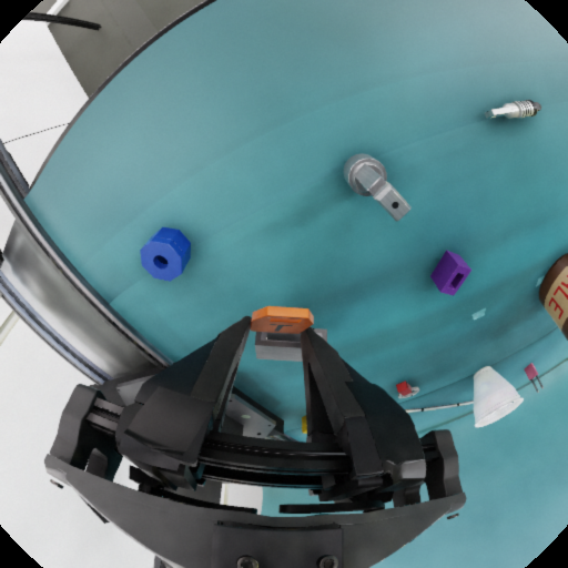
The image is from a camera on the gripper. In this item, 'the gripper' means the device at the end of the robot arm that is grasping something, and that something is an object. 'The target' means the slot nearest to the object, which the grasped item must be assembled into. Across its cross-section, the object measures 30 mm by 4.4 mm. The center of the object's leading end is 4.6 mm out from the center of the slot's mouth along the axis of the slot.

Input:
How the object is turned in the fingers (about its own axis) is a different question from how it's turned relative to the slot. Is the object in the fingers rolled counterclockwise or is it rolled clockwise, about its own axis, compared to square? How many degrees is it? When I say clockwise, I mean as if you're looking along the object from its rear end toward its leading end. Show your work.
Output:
Across its leading end, its midline runs from [250, 327] to [299, 330]
Square in the fingers, that would run from [250, 325] to [298, 332]
So it's rolled about 6° counterclockwise
Final answer: 6 degrees counterclockwise

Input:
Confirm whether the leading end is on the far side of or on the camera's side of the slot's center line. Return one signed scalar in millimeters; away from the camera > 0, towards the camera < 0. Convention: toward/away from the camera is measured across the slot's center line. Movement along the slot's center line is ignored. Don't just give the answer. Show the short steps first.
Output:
Leading end at [275, 329], slot at [292, 336]
Gap along the axis ≈ 4.6 mm
Pushed straight in, it lands at [274, 331]
Its miss has a component of 1.1 px away from the camera
Scale that way ≈ 1.52 px/mm
Offset = 1.1 / 1.52 = 0.7 mm
Final answer: 0.7

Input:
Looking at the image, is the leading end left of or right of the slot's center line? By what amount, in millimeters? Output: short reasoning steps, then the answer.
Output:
Leading end at [275, 329], slot at [292, 336]
Gap along the axis ≈ 4.6 mm
Pushed straight in, it lands at [274, 331]
Its miss has a component of 18.1 px left
Scale that way ≈ 1.59 px/mm
Offset = 18.1 / 1.59 = 11.4 mm
Final answer: 11.4 mm left

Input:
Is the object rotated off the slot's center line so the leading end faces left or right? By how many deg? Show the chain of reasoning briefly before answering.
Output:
Leading end at [275, 329]
30 mm back along its center line: [282, 319]
If it were straight, that would be at [277, 311]
The difference has a component of 6.7 px right
At about 2.0 px/mm, that's 6.7 / 2.0 = 3.4 mm
Its rear end leans asin(3.4 / 30) = 7° that way, so its leading end points left
Final answer: 7 degrees left

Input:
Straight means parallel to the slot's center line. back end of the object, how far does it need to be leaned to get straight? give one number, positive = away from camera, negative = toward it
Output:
+7°

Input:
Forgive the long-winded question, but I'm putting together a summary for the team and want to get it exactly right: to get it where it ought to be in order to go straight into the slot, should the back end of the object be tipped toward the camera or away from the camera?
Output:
Away

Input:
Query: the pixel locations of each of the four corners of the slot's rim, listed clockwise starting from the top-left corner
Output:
[267, 330], [316, 333], [316, 342], [266, 339]

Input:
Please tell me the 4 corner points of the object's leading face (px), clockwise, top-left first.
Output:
[250, 323], [299, 327], [299, 333], [250, 331]

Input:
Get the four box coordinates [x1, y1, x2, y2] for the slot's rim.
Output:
[266, 330, 316, 342]

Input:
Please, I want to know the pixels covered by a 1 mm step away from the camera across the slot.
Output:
1.5

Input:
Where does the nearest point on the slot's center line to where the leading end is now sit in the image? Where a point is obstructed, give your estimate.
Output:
[292, 334]
